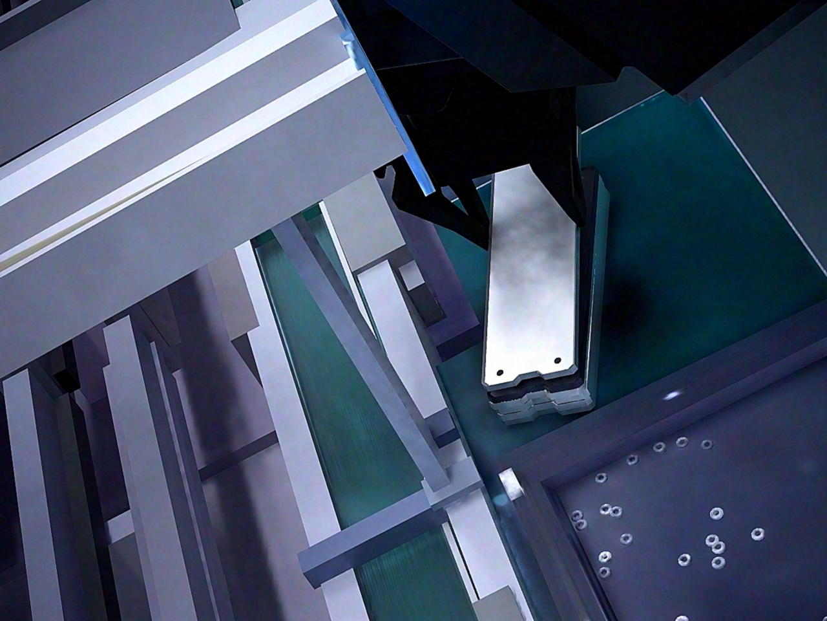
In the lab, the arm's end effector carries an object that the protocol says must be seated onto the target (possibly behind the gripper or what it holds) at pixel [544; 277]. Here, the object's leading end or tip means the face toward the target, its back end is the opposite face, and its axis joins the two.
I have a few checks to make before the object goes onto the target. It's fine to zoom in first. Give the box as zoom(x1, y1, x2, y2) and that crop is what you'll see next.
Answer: zoom(340, 0, 820, 480)
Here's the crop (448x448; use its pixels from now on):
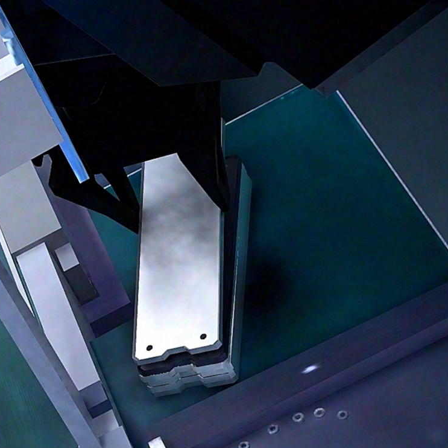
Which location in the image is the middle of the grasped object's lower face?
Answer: (181, 237)
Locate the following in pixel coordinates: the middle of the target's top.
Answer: (191, 258)
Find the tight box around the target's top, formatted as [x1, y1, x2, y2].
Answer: [136, 154, 240, 373]
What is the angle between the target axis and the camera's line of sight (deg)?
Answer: 50
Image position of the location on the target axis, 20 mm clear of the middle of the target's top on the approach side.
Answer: (179, 235)
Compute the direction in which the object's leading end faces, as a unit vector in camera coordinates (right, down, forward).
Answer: [0.43, 0.55, 0.71]
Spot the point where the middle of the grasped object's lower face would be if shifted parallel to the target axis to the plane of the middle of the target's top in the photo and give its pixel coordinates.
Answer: (192, 258)
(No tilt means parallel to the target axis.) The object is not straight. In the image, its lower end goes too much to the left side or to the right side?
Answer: right
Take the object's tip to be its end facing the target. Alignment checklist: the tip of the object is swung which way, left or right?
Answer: right
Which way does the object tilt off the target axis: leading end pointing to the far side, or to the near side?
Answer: far side
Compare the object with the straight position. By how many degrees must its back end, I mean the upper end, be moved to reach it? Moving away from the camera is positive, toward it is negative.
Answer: +7°
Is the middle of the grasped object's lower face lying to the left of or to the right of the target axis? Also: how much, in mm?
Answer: 1 mm right
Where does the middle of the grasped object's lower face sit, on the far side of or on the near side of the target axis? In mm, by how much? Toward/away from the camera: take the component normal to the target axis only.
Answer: 0 mm
